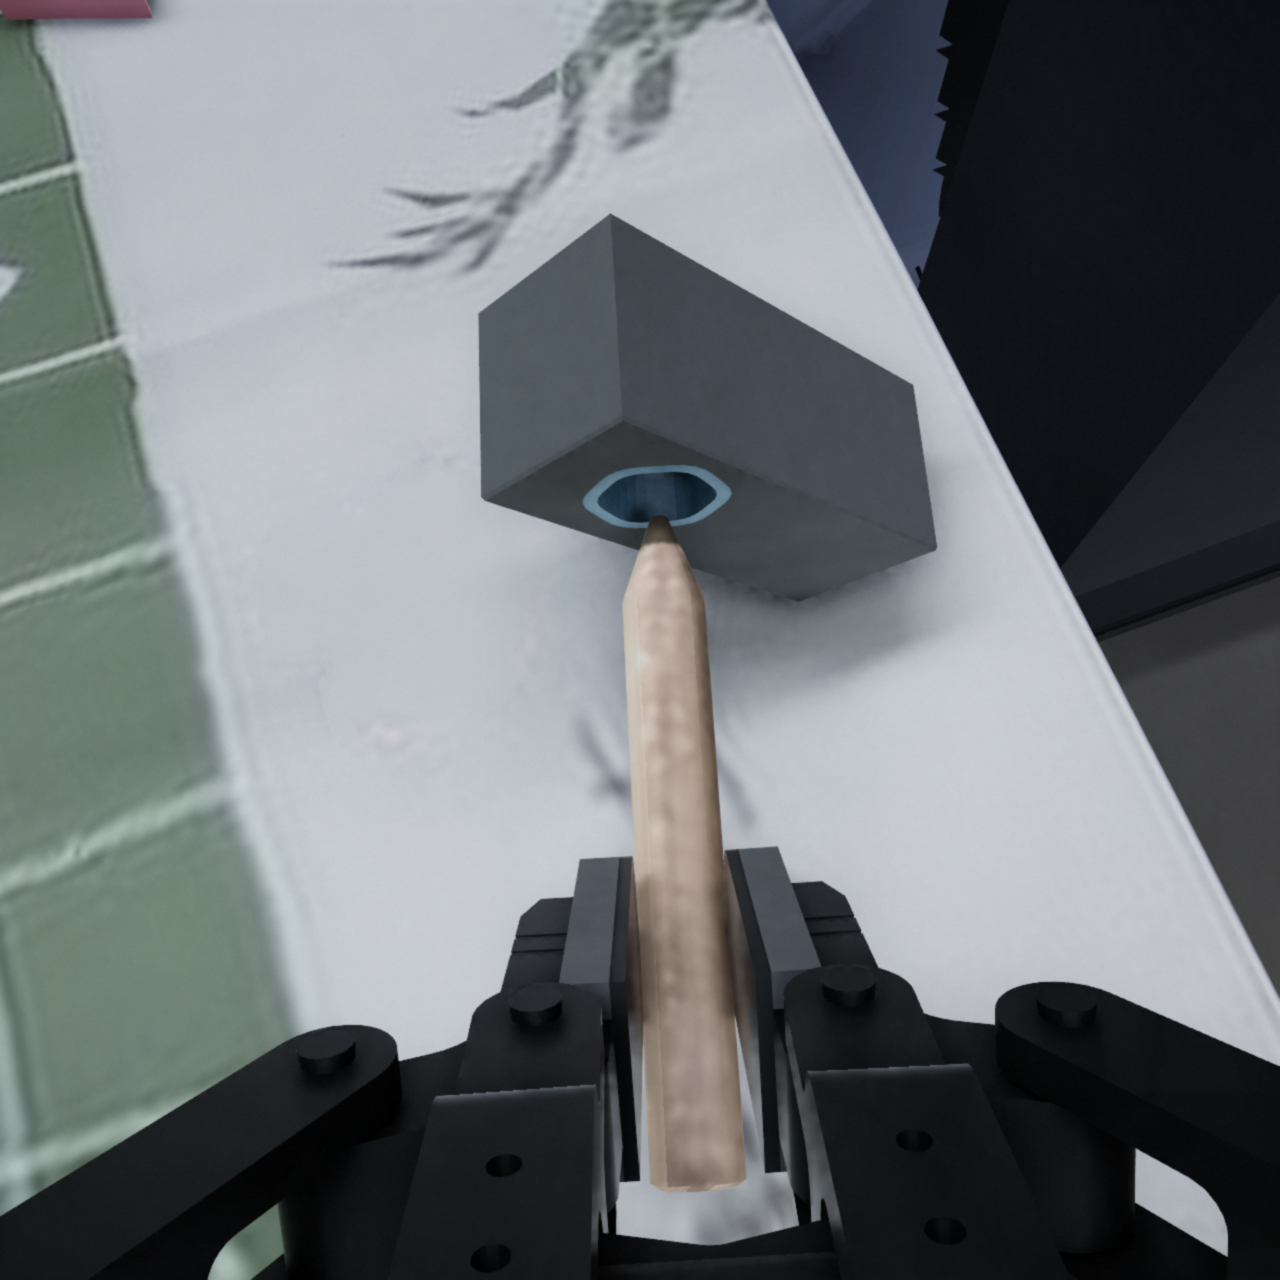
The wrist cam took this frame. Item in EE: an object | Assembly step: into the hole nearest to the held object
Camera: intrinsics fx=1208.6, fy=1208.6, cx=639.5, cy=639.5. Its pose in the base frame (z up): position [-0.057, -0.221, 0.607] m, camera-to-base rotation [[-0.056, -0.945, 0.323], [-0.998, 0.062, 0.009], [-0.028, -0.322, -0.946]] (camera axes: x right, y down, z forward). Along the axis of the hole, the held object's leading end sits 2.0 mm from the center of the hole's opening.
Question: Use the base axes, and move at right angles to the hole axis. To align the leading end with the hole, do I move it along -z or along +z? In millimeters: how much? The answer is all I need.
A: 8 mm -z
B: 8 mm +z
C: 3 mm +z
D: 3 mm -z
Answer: C
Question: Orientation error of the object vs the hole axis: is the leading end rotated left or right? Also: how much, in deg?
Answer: 0°
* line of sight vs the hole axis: 65°
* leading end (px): (658, 519)
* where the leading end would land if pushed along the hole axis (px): (657, 506)
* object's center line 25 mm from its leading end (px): (668, 680)
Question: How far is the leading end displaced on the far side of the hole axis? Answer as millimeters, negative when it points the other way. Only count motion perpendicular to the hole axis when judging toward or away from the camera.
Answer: 3
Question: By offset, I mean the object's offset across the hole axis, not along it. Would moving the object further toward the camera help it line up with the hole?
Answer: Yes
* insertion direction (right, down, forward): [-0.06, -0.94, 0.32]
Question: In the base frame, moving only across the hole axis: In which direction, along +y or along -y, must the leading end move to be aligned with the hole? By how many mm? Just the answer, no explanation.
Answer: 0 mm
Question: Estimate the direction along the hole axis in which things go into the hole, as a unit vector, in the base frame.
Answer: [1.00, 0.00, 0.00]
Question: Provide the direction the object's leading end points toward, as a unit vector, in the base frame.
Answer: [1.00, -0.01, 0.00]
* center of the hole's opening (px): (657, 498)
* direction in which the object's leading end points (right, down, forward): [-0.05, -0.95, 0.32]
